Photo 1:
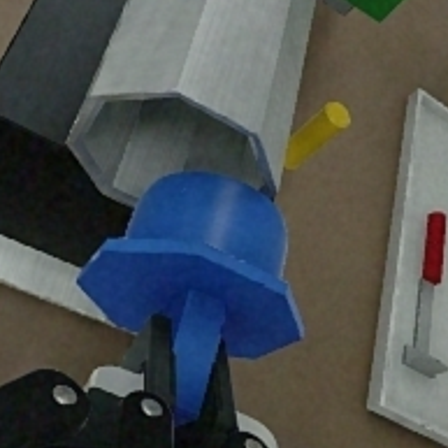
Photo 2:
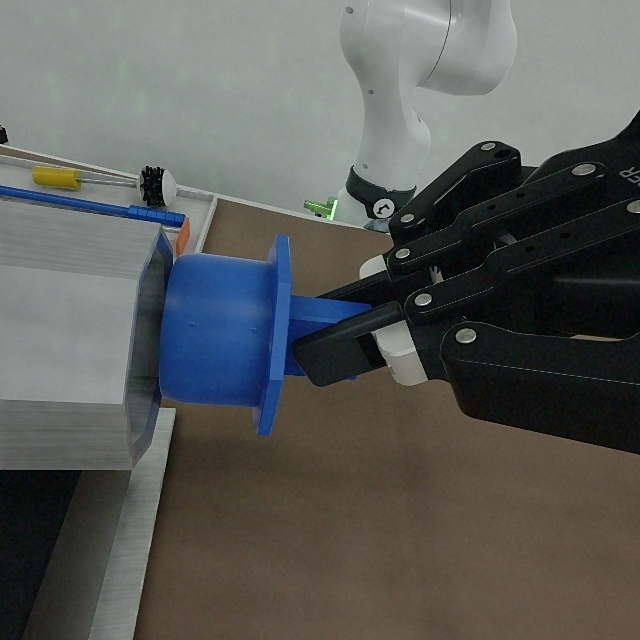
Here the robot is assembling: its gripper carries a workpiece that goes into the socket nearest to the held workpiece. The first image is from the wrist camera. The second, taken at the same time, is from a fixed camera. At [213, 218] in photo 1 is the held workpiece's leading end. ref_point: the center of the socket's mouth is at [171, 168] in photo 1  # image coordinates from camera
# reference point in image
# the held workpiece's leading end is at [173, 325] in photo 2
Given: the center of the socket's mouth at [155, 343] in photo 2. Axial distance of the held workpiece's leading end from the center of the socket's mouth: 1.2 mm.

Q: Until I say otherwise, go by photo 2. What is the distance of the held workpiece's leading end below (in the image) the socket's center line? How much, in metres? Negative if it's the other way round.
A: -0.0056
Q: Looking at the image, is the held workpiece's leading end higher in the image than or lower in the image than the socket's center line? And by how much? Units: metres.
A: higher, 0.0056 m
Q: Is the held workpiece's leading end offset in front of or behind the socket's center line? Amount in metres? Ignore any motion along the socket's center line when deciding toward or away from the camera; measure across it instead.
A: behind, 0.0233 m
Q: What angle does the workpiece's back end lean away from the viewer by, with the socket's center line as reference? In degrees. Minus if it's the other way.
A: -1.2
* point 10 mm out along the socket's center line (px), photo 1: [162, 196]
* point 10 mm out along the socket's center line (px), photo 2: [195, 346]
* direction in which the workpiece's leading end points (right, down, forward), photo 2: [-0.97, -0.10, -0.21]
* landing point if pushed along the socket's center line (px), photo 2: [169, 325]
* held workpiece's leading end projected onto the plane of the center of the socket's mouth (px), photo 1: [214, 215]
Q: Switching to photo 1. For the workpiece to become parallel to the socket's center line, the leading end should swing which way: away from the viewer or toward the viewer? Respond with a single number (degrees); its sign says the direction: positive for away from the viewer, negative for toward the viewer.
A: -0.9
